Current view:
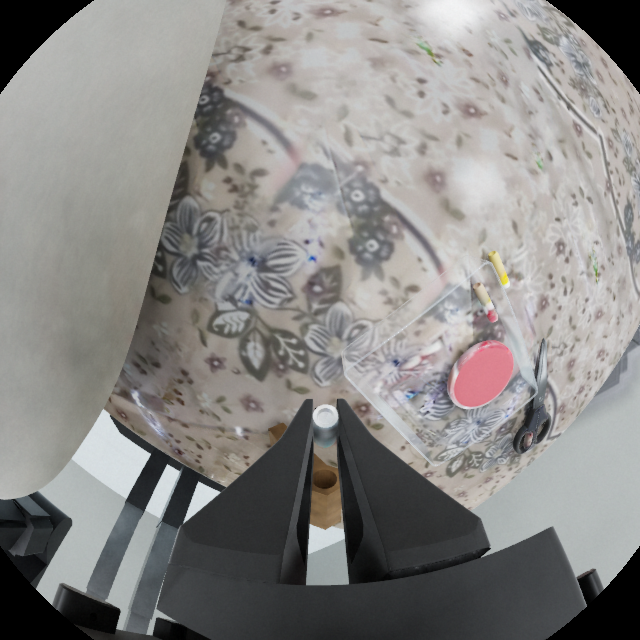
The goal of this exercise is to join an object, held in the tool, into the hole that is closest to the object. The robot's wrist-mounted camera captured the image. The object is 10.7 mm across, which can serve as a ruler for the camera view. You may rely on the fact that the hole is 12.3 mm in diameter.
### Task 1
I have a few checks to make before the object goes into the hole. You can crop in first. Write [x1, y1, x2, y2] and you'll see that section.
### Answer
[220, 340, 410, 530]
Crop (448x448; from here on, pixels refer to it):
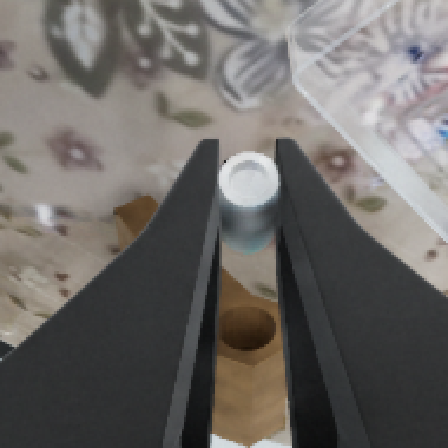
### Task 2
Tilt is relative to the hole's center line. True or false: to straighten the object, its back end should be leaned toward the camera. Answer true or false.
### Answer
false
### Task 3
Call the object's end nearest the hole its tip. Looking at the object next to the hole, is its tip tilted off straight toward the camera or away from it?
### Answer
Its tip is tilted off away from the camera.
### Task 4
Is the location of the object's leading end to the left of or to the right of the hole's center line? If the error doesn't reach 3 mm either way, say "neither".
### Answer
neither
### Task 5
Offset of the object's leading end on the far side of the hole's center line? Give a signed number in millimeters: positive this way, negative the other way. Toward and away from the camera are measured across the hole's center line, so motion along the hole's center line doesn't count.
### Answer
+7
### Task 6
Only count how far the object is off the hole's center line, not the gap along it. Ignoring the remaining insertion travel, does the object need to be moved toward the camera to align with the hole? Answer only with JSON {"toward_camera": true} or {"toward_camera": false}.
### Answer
{"toward_camera": true}
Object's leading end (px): (247, 229)
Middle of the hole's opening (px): (246, 327)
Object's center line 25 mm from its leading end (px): (248, 186)
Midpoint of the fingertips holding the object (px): (247, 164)
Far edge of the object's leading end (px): (247, 203)
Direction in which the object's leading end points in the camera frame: [0.01, 0.66, 0.75]
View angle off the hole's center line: 35 deg
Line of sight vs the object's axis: 16 deg
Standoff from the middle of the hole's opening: 24 mm
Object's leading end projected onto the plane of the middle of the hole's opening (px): (245, 302)
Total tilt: 28 deg
